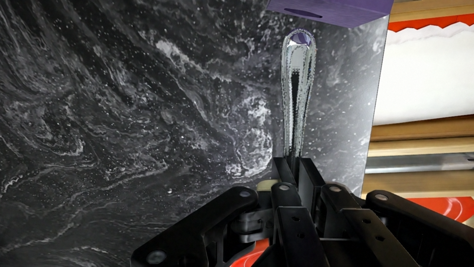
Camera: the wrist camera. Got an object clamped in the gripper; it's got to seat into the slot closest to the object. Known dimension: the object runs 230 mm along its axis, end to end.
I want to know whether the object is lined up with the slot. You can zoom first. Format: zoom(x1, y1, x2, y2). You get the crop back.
zoom(210, 0, 380, 170)
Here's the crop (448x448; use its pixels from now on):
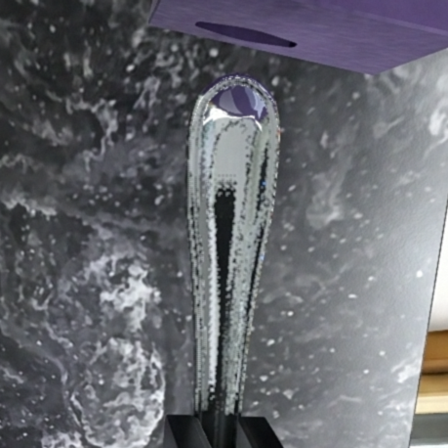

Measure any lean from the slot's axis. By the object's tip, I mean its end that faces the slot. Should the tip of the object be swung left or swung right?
It should be swung right.

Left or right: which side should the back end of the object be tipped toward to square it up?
Left

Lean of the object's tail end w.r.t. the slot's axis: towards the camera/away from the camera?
Towards

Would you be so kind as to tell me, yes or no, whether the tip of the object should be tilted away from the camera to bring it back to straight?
No

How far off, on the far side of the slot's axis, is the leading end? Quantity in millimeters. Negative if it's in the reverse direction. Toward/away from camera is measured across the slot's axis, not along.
-1.6

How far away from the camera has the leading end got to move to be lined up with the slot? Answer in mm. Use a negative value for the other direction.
1.6
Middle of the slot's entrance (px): [245, 34]
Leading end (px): [236, 73]
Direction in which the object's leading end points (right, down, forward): [0.02, -0.99, -0.13]
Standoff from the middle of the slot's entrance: 8.4 mm
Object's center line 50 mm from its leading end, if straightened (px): [181, 299]
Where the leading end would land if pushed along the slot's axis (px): [246, 32]
